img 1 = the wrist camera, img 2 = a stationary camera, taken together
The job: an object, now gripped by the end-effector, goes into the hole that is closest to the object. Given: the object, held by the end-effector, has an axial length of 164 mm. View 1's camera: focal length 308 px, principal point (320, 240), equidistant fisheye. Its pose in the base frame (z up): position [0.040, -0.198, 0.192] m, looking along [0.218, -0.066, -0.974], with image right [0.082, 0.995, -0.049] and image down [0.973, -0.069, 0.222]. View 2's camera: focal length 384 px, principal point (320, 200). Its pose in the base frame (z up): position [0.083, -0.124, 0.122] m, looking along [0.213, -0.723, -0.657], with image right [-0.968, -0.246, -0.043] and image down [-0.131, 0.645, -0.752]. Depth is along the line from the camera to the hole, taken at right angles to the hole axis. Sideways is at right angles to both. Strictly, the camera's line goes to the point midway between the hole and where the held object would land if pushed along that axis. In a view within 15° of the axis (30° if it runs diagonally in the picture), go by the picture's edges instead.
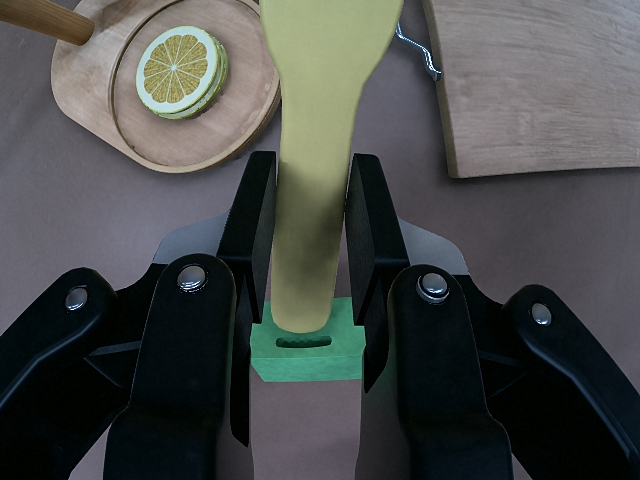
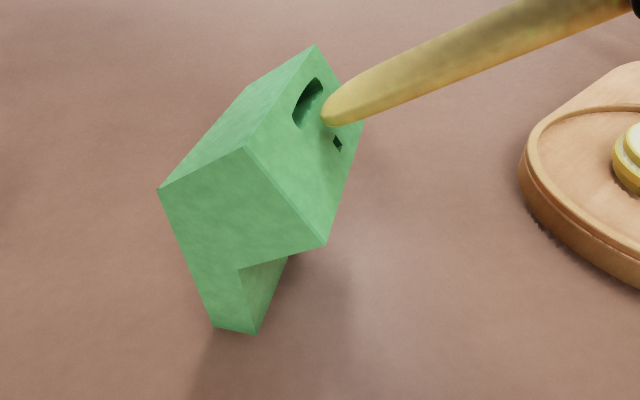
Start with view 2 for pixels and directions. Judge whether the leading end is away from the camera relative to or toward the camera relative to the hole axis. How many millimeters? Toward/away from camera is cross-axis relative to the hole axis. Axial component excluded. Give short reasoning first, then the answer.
View 2: leading end at (326, 107), hole at (308, 100)
View 1: leading end at (299, 330), hole at (303, 342)
Let g be the gap along the axis, d the offset away from view 2's camera, and s the offset downward in view 2
s ≈ 4.1 mm
In view 2 it looks 3.6 mm out along the axis: 0.89 g + 0.46 d - 0.01 s = 3.6
In view 1 it looks -0.2 mm across the axis (right is positive): -0.83 d + 0.56 s = -0.2
Solving: g = 2.5 mm, d = 3.0 mm
Answer: Away, 3.0 mm
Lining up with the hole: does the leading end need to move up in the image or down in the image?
Up
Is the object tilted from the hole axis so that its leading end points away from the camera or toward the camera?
Away
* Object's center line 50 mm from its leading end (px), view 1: (305, 258)
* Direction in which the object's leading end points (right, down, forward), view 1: [-0.10, 0.70, 0.71]
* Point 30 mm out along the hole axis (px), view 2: (408, 47)
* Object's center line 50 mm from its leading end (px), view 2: (514, 25)
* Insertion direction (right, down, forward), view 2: [-0.80, 0.28, 0.53]
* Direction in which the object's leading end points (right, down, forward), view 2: [-0.73, 0.17, 0.66]
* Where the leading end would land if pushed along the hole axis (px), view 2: (319, 111)
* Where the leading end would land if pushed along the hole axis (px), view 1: (300, 333)
